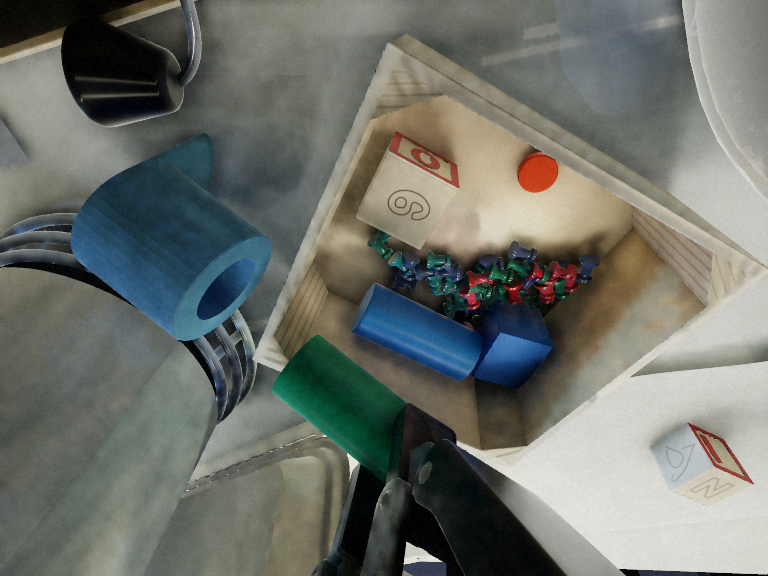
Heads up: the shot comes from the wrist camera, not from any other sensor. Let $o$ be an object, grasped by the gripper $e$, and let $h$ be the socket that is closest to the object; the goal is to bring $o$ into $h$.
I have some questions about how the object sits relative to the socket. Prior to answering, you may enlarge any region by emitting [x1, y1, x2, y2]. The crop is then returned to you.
[140, 200, 470, 530]
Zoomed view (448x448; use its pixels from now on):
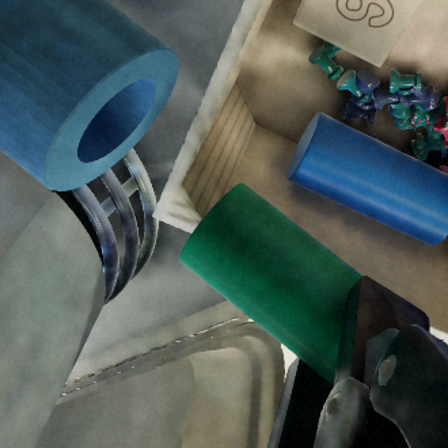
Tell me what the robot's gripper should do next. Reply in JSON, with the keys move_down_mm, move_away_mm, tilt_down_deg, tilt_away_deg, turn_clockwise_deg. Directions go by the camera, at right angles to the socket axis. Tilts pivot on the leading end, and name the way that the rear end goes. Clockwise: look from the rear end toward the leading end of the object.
{"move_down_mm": -5.9, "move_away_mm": -3.6, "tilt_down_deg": 0, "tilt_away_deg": 1, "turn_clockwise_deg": 0}
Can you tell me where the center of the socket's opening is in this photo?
[118, 121]
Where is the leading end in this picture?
[211, 220]
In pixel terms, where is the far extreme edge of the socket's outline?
[132, 132]
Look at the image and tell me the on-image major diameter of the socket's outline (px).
108
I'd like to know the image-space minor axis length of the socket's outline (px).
39
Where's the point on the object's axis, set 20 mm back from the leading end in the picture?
[266, 263]
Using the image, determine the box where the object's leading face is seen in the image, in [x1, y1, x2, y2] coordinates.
[177, 181, 242, 259]
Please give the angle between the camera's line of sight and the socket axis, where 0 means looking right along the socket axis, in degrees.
69
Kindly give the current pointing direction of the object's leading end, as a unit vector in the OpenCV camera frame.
[-0.80, -0.60, 0.09]
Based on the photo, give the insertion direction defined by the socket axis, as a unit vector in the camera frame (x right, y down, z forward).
[-0.80, -0.60, 0.07]
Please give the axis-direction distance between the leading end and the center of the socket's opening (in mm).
38
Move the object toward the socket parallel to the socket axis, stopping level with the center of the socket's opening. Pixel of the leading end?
[108, 139]
